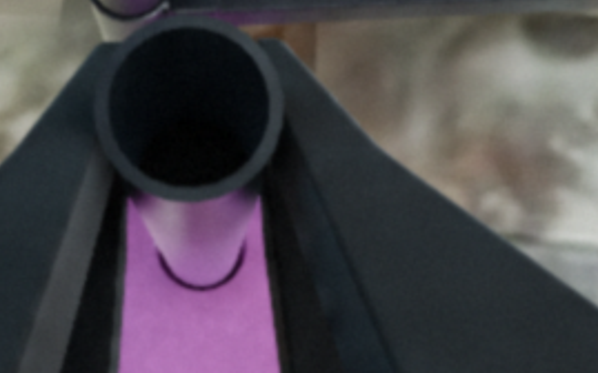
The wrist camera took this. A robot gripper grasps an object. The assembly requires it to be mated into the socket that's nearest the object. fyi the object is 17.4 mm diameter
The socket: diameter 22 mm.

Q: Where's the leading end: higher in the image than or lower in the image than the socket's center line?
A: lower
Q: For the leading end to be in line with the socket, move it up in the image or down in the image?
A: up
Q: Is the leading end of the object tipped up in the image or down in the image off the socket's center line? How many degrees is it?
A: 2° up
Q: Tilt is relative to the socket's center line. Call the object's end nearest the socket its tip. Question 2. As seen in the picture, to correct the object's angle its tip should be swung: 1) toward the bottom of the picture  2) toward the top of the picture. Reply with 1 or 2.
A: 1
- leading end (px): x=201, y=246
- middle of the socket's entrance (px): x=200, y=241
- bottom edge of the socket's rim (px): x=201, y=290
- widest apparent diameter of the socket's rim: 97 px
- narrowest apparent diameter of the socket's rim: 92 px
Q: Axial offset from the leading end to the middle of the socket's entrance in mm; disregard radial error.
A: Hard to tell from nearly end-on: probably 0 to 6 mm. A side view would settle it.
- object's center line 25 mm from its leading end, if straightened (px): x=200, y=230
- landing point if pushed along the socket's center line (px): x=201, y=248
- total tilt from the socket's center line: 2°
